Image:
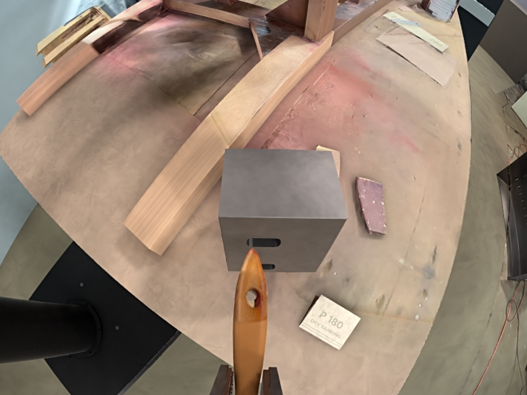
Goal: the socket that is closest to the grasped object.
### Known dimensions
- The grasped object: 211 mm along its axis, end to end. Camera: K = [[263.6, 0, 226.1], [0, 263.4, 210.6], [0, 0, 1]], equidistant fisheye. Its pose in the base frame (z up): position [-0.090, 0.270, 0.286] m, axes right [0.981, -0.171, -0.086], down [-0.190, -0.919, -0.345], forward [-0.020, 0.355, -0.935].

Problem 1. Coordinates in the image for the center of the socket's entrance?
[263, 242]
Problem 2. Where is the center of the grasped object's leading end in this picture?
[252, 248]
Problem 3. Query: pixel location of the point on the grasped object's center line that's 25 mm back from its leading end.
[251, 286]
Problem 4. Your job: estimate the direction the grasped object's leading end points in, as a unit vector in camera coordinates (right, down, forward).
[0.06, -0.87, 0.49]
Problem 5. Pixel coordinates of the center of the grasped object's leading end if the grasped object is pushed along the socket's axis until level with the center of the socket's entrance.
[252, 238]
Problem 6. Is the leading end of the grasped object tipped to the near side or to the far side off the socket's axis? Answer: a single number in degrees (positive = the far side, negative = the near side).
-5
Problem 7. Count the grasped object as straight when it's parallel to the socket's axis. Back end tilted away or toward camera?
away
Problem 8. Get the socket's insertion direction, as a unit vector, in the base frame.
[0.21, 0.95, -0.24]
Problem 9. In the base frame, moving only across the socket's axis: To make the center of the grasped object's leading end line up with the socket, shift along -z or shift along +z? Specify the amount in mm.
6.2 mm -z
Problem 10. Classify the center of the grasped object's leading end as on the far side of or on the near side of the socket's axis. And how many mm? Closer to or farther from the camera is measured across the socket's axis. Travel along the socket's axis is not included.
6.6 mm to the near side
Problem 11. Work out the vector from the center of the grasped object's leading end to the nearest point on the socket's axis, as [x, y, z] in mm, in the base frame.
[7.2, -3.2, -6.2]
